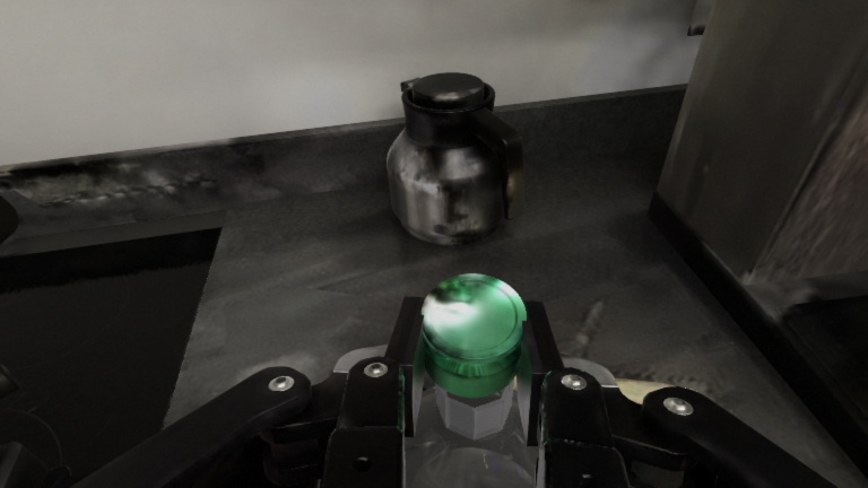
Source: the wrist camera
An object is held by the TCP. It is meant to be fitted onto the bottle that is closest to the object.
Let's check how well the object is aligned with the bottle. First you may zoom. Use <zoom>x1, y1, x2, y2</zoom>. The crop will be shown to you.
<zoom>370, 250, 560, 440</zoom>
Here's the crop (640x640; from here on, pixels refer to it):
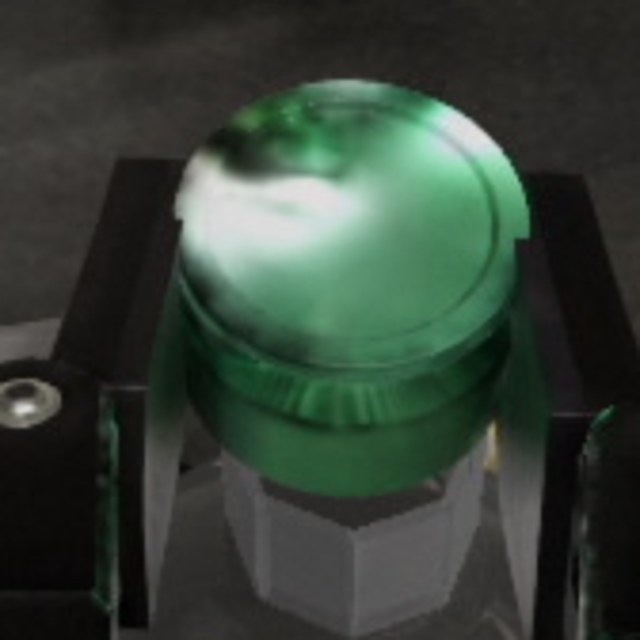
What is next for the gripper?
Swing the object's tail end 6.3 deg away from the camera, pivoting on its lower end. Move the object 1 mm right and 2 mm towards the camera. Then push it straight on.
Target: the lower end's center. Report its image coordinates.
[343, 342]
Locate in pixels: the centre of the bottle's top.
[353, 423]
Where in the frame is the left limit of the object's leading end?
[176, 335]
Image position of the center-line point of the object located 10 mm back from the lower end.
[345, 280]
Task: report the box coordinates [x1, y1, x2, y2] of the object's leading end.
[177, 207, 511, 498]
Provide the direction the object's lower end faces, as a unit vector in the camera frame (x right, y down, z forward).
[0.04, 0.71, 0.71]
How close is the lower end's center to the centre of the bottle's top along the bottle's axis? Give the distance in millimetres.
10 mm
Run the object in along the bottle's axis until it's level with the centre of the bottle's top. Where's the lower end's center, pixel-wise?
[342, 405]
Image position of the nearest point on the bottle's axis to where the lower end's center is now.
[354, 360]
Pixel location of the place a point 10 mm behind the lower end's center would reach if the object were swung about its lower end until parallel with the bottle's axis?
[344, 270]
